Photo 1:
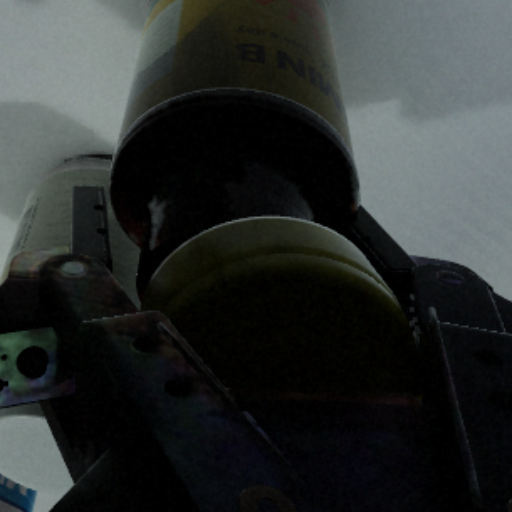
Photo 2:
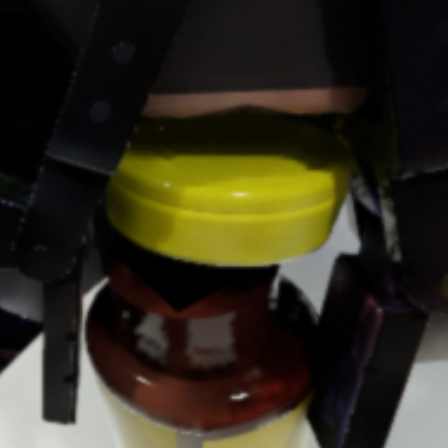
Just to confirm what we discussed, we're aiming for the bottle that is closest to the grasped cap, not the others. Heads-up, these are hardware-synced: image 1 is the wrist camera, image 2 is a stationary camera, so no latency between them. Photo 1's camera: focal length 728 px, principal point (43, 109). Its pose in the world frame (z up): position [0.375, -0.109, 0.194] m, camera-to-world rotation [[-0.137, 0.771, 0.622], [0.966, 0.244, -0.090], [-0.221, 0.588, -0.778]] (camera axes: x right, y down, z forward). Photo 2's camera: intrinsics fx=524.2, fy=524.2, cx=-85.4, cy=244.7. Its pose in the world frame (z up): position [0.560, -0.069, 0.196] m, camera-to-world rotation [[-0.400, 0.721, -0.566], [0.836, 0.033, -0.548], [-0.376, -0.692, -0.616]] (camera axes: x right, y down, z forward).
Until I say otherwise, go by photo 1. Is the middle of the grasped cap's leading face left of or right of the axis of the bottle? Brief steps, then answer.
Leading end at (259, 318), bottle at (225, 294)
Gap along the axis ≈ 8.1 mm
Pushed straight on, it lands at (258, 281)
Its miss has a component of 32.7 px right
Scale that way ≈ 5.88 px/mm
Offset = 32.7 / 5.88 = 5.6 mm
Answer: Right
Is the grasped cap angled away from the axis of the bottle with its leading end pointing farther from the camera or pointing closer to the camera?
Farther
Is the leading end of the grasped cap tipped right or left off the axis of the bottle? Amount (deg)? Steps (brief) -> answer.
Leading end at (259, 318)
10 mm back along its center line: (274, 361)
If it were straight, that would be at (259, 371)
The difference has a component of 14.4 px right
At about 6.83 px/mm, that's 14.4 / 6.83 = 2.1 mm
Its rear end leans asin(2.1 / 10) = 12° that way, so its leading end points left
Answer: Left, 12°
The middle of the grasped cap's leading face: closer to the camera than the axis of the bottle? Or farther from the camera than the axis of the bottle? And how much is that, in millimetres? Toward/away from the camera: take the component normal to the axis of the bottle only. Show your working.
Photo 1: leading end at (259, 318), bottle at (225, 294)
Photo 2: leading end at (210, 210), bottle at (186, 256)
Let g be the gap along the axis, d the offset away from photo 1's camera, and s the offset to the right in photo 1
s ≈ 5.6 mm
In photo 1 it looks 3.5 mm out along the axis: 0.76 g + 0.64 d - 0.02 s = 3.5
In photo 2 it looks 9.0 mm out along the axis: 0.68 g - 0.73 d + 0.1 s = 9.0
Solving: g = 8.1 mm, d = -4.0 mm
Answer: Closer, 4.0 mm
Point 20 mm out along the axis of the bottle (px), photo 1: (222, 393)
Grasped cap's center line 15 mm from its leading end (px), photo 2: (222, 140)
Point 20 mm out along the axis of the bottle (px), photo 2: (180, 184)
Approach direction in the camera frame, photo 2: [0.38, 0.69, 0.62]
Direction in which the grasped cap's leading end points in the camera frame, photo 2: [0.14, 0.84, 0.52]
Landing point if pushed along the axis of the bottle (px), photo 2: (211, 238)
